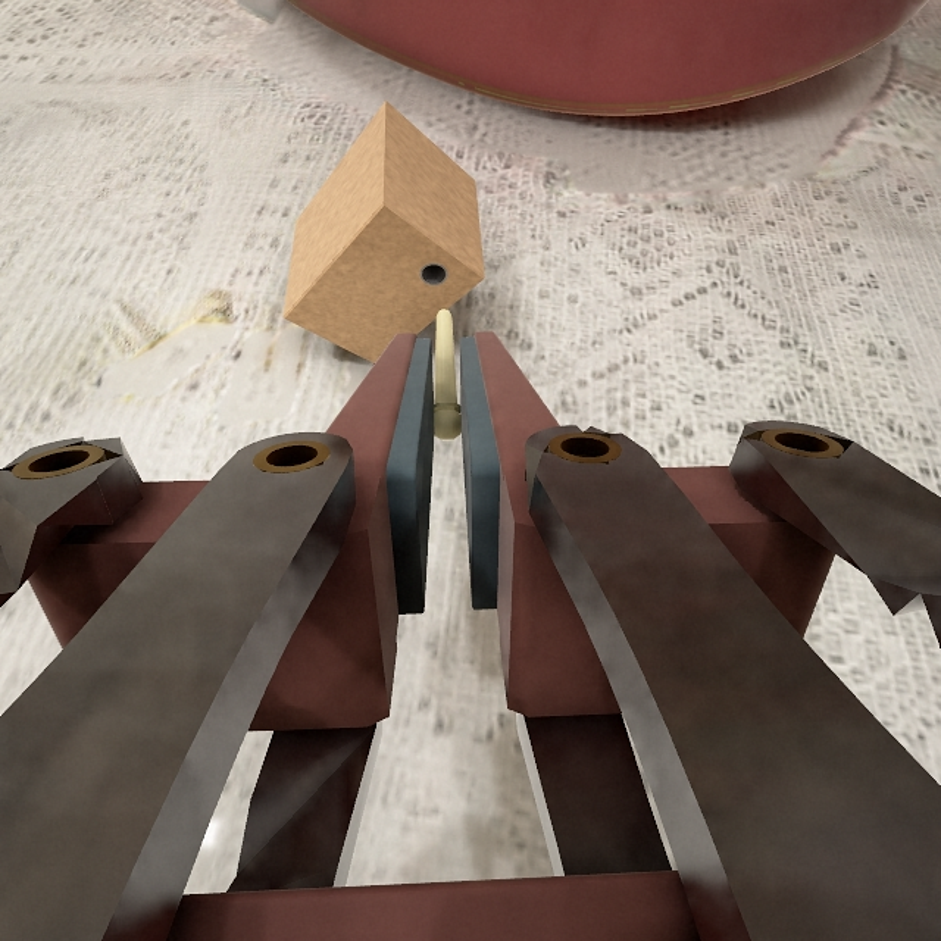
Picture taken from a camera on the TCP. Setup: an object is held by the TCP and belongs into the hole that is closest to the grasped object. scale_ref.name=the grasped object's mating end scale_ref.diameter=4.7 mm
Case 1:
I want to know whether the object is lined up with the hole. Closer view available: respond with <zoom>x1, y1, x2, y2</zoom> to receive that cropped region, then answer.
<zoom>300, 180, 560, 440</zoom>
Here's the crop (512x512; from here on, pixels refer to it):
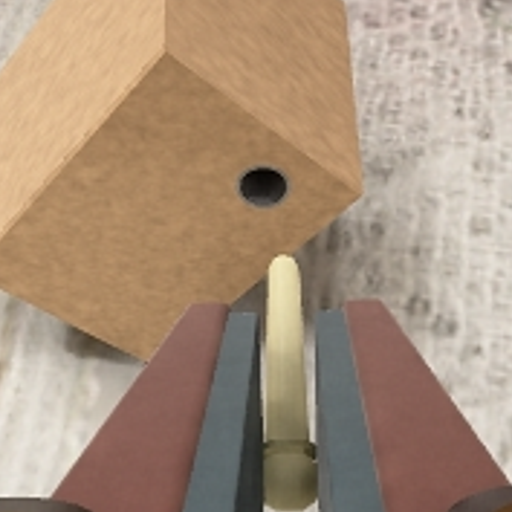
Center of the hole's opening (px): [263, 187]
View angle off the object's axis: 59°
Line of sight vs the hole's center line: 42°
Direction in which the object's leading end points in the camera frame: [-0.03, -0.97, 0.23]
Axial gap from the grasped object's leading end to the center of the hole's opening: 15.6 mm
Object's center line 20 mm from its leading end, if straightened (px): [290, 402]
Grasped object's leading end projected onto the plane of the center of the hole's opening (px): [279, 164]
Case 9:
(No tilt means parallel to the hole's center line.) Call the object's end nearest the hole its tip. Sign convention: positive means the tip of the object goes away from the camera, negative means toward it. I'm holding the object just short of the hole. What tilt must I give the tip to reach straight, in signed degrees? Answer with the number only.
13
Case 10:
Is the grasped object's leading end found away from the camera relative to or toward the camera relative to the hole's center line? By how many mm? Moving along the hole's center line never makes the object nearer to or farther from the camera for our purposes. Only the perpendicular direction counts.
3.4 mm toward
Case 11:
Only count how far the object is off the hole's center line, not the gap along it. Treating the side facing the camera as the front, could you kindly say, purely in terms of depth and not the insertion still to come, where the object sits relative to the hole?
In front of it
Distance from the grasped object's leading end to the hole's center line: 4.0 mm
